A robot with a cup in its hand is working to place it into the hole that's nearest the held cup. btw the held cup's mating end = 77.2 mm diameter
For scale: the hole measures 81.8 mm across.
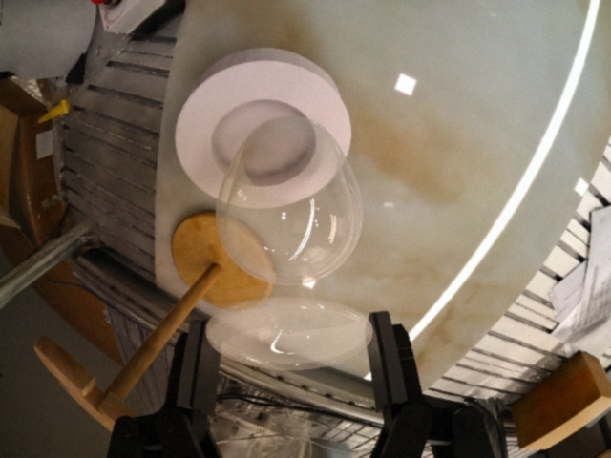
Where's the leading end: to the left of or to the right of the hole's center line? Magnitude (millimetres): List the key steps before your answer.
Leading end at (290, 161), hole at (263, 147)
Gap along the axis ≈ 16.3 mm
Pushed straight in, it lands at (288, 149)
Its miss has a component of 24.1 px to the right
Scale that way ≈ 1.29 px/mm
Offset = 24.1 / 1.29 = 18.7 mm
Answer: Right, 18.7 mm
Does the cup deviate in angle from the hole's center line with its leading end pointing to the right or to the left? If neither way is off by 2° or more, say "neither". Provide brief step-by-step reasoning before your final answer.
Leading end at (290, 161)
50 mm back along its center line: (289, 202)
If it were straight, that would be at (298, 210)
The difference has a component of 8.1 px to the left
At about 1.65 px/mm, that's 8.1 / 1.65 = 4.9 mm
Its back end leans asin(4.9 / 50) = 6° that way, so its leading end points to the right
Answer: Right
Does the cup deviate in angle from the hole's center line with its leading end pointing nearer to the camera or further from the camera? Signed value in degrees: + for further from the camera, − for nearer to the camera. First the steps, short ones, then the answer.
If it were straight, the cup would be seen about 37° from end-on
It's seen about 29° from end-on
Its back end leans 37 - 29 = 8° nearer to the camera, so its leading end points further from the camera
Answer: 8
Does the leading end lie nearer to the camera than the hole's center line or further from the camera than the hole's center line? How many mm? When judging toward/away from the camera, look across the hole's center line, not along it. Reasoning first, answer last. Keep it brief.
Leading end at (290, 161), hole at (263, 147)
Gap along the axis ≈ 16.3 mm
Pushed straight in, it lands at (288, 149)
Its miss has a component of 4.7 px further from the camera
Scale that way ≈ 1.05 px/mm
Offset = 4.7 / 1.05 = 4.5 mm
Answer: Further, 4.5 mm
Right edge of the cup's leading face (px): (339, 159)
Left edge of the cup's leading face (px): (241, 165)
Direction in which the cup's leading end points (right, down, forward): [-0.04, -0.69, 0.73]
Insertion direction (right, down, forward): [-0.14, -0.77, 0.62]
